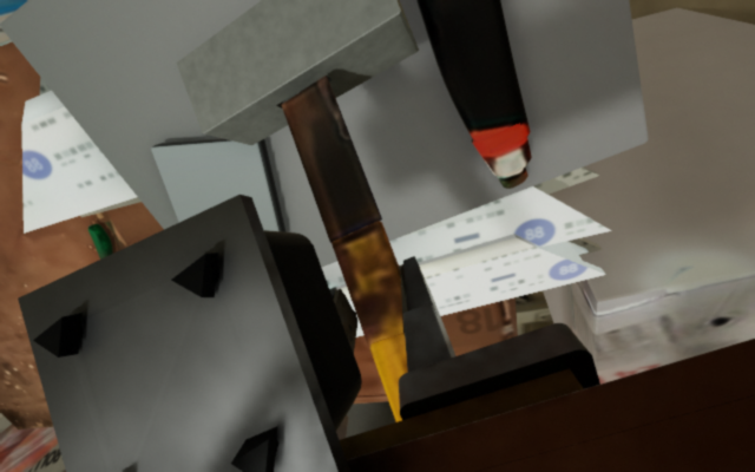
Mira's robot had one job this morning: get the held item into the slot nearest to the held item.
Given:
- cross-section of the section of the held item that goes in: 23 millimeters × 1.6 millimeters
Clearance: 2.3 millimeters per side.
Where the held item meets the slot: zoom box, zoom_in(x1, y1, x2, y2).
zoom_in(150, 0, 440, 290)
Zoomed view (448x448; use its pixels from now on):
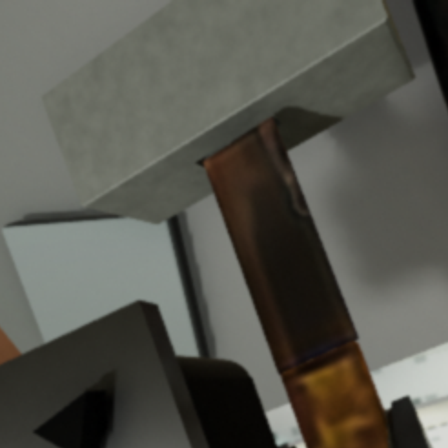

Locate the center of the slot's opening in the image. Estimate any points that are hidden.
(237, 143)

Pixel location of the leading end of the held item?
(237, 140)

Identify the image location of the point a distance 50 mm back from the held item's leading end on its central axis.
(300, 311)

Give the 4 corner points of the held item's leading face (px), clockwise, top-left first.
(203, 160), (270, 116), (273, 119), (206, 162)

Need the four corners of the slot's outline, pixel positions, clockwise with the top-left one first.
(194, 162), (272, 116), (282, 123), (206, 168)

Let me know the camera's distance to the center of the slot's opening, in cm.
17.1 cm

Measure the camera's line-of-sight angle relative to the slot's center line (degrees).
63 degrees

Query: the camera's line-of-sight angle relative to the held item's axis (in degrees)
56 degrees

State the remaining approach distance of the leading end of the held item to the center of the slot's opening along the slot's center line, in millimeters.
5.7 mm

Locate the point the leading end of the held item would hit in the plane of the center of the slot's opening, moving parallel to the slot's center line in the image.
(229, 120)

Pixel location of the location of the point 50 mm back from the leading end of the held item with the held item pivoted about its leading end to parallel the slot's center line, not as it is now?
(304, 315)

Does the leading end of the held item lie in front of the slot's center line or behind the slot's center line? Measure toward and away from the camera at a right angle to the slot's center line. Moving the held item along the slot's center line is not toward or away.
In front

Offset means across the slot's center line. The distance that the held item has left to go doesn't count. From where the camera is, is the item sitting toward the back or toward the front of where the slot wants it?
front

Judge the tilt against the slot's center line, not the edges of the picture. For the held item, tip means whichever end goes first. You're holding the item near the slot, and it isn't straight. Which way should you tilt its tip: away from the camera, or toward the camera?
toward

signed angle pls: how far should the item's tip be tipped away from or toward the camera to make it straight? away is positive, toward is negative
-7°

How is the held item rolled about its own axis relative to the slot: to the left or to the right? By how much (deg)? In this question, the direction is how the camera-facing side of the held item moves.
Left, 1 degree
